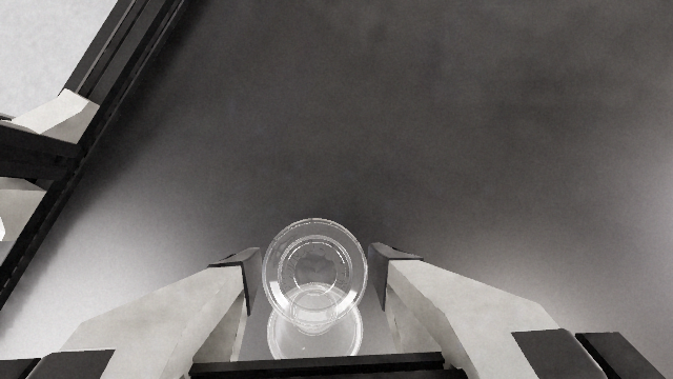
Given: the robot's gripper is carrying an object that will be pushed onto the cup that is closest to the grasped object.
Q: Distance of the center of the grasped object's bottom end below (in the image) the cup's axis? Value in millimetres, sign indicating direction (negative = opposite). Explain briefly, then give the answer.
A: Leading end at [315, 271], cup at [315, 331]
Gap along the axis ≈ 4.5 mm
Pushed straight on, it lands at [315, 270]
Its miss has a component of 61.7 px up in the image
Scale that way ≈ 2.21 px/mm
Offset = 61.7 / 2.21 = 27.9 mm
So: -27.9
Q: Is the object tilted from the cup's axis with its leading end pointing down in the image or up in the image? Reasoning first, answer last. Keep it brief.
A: Leading end at [315, 271]
10 mm back along its center line: [315, 272]
If it were straight, that would be at [315, 276]
The difference has a component of 3.4 px up in the image
At about 2.4 px/mm, that's 3.4 / 2.4 = 1.4 mm
Its back end leans asin(1.4 / 10) = 8° that way, so its leading end points down in the image
So: Down
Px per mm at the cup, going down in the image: 2.2
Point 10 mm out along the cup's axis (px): [316, 339]
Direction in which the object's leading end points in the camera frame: [-0.06, 0.18, 0.98]
